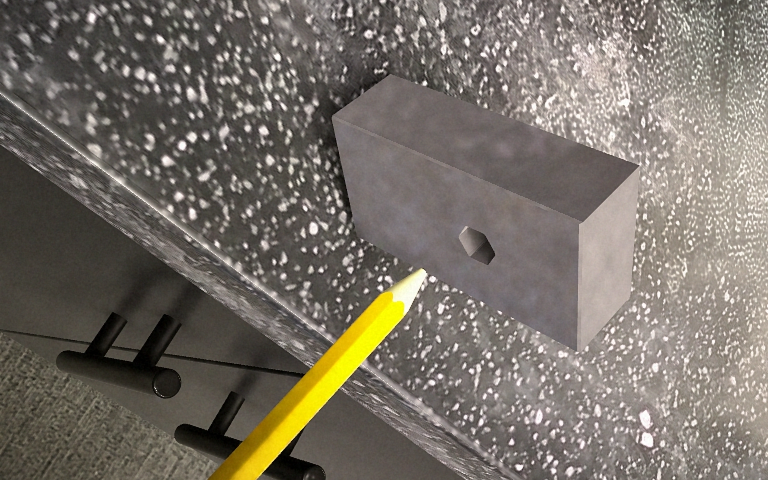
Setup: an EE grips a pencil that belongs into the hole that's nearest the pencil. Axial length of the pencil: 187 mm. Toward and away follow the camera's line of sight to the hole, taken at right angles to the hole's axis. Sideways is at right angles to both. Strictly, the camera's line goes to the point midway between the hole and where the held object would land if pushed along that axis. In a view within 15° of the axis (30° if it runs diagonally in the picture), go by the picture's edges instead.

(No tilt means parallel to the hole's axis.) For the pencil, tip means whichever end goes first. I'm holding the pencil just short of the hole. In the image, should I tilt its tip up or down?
Down
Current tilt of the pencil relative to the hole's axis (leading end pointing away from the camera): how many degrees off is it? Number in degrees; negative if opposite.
-7.7
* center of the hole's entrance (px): x=476, y=245
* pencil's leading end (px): x=424, y=270
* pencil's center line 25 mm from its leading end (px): x=349, y=351
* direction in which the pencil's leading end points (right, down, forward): [0.64, -0.67, 0.37]
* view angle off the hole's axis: 56.7°
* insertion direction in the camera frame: [0.67, -0.57, 0.48]
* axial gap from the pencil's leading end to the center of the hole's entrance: 14.8 mm
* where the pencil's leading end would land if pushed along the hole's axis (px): x=466, y=232
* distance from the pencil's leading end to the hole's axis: 3.9 mm
